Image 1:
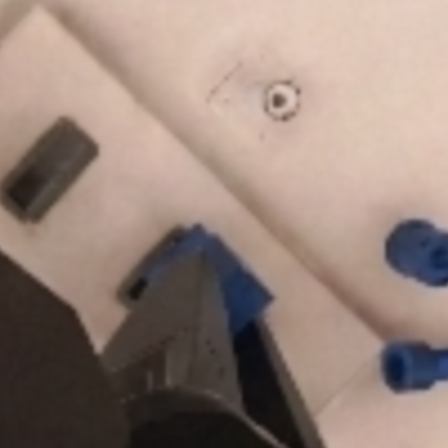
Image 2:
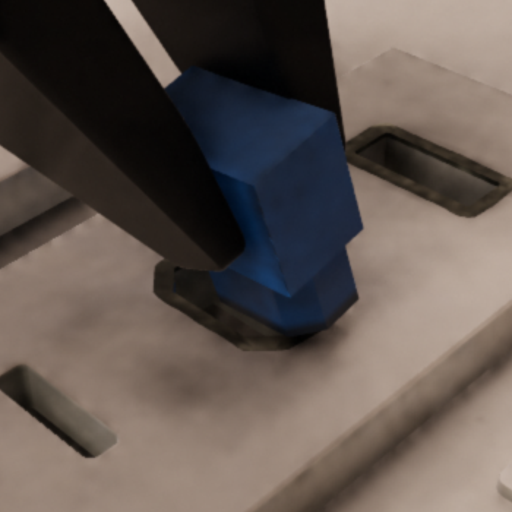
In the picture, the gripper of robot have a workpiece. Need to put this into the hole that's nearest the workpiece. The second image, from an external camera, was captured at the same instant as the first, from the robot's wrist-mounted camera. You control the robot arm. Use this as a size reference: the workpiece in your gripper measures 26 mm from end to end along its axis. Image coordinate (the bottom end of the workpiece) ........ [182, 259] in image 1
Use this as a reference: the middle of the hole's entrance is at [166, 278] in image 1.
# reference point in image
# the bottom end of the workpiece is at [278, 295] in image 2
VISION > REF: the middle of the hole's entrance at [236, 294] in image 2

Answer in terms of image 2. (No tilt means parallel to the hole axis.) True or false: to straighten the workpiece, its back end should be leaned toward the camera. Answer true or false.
false

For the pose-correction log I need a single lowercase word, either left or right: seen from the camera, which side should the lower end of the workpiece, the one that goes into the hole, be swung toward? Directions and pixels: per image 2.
left

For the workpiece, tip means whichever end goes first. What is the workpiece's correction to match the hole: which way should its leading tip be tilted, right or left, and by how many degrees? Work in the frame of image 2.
Left, 14.2 degrees

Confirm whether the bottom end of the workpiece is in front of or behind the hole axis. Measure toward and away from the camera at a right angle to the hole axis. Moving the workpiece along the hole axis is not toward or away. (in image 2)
in front

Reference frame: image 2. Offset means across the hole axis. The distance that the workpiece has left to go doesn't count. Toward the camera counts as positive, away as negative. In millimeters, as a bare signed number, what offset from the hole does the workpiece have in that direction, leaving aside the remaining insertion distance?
3

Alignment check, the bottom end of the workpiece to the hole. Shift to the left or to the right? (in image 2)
left

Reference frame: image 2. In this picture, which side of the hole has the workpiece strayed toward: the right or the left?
It has strayed toward the right.
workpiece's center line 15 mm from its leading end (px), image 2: [246, 198]
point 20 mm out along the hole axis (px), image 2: [235, 152]
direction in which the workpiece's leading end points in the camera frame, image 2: [0.30, 0.66, 0.69]
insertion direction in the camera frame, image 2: [0.05, 0.74, 0.67]
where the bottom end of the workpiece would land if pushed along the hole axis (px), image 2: [278, 310]
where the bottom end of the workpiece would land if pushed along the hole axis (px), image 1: [179, 257]
